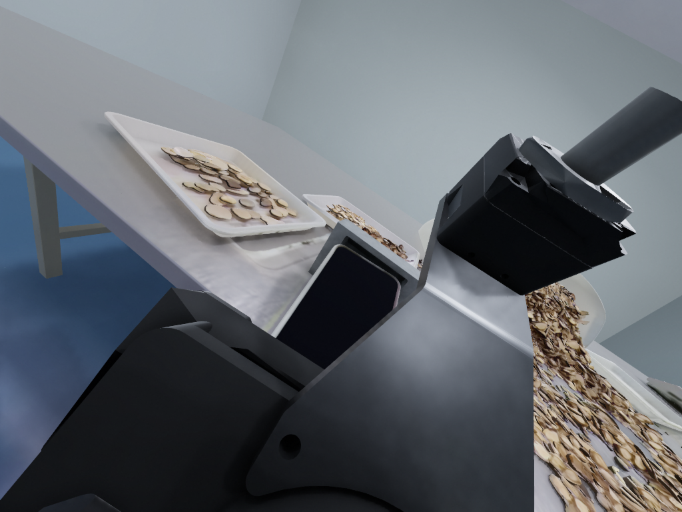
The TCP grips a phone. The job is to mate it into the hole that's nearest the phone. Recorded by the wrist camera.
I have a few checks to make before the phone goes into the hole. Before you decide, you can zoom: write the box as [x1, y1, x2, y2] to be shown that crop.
[270, 210, 480, 420]
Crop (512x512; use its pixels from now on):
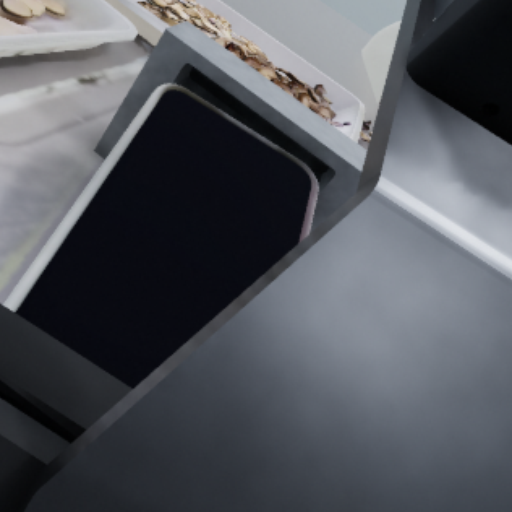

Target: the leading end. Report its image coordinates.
[239, 130]

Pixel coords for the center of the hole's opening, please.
[251, 127]

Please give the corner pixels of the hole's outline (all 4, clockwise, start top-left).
[186, 61], [337, 172], [317, 195], [170, 86]

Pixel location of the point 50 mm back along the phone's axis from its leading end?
[203, 213]

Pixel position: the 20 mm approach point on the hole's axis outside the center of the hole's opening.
[240, 141]

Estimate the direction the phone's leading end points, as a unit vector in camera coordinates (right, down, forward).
[0.35, -0.57, 0.74]

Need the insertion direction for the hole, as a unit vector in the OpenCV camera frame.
[0.36, -0.27, 0.90]

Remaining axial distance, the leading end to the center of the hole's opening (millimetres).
11 mm

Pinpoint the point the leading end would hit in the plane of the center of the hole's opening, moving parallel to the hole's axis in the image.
[245, 123]

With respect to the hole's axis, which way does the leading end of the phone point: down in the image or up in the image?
up

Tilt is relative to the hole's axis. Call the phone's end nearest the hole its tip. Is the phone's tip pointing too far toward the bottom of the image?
No

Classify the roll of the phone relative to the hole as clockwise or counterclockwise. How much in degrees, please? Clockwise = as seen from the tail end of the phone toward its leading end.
clockwise, 1°

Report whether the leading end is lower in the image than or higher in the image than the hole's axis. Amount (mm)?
higher, 2 mm
